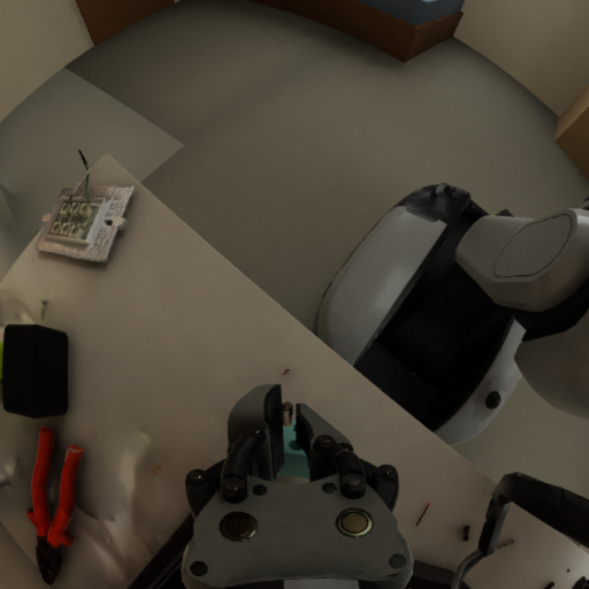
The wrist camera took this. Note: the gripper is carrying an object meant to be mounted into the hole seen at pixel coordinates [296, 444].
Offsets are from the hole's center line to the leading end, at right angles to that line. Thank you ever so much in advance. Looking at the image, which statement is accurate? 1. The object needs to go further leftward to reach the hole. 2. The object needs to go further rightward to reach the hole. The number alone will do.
2
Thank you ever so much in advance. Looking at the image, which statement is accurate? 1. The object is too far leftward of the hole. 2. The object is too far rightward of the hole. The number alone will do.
1
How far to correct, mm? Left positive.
-7 mm
